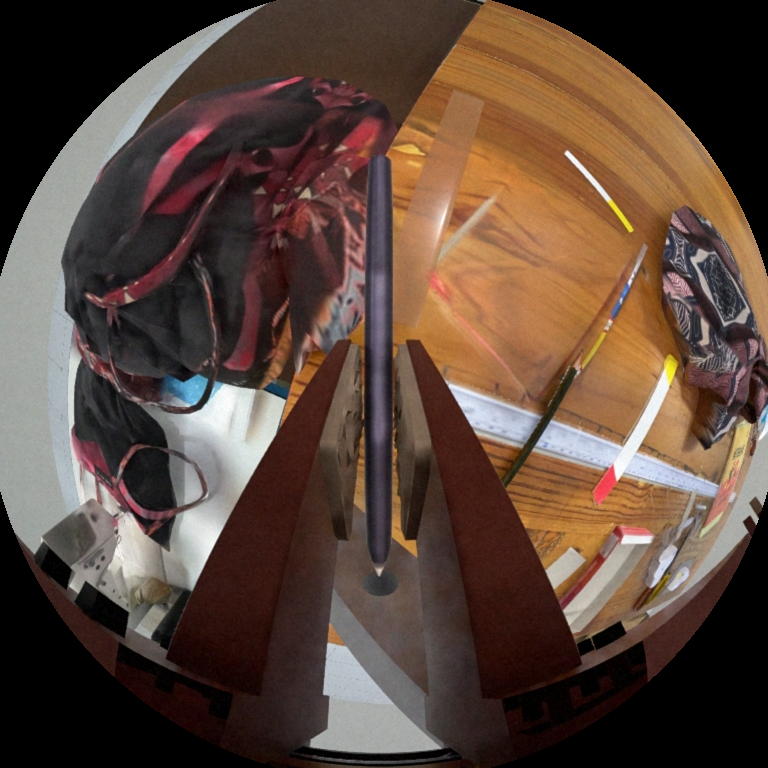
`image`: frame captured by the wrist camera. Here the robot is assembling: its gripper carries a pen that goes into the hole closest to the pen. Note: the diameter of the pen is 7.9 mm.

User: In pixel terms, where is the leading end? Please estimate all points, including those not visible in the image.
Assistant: (379, 575)

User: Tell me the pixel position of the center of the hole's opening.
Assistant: (380, 582)

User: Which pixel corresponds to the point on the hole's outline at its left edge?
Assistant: (361, 583)

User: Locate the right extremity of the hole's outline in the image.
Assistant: (398, 582)

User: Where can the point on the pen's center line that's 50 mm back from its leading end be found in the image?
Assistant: (378, 444)

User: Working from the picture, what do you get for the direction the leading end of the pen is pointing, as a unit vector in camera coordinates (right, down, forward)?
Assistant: [0.00, 0.99, 0.13]

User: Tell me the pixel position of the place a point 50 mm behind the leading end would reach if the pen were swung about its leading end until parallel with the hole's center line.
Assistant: (375, 445)

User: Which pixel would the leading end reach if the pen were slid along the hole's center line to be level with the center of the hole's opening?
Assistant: (379, 577)

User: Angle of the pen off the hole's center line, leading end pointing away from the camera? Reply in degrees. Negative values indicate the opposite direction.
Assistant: -1

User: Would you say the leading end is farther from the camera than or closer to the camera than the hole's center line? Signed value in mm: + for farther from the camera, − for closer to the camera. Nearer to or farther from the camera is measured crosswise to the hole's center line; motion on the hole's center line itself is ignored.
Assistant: 2.8

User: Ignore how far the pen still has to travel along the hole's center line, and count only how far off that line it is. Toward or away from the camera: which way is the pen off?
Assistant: Away from the camera

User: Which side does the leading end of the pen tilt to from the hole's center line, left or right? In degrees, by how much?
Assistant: left, 1°
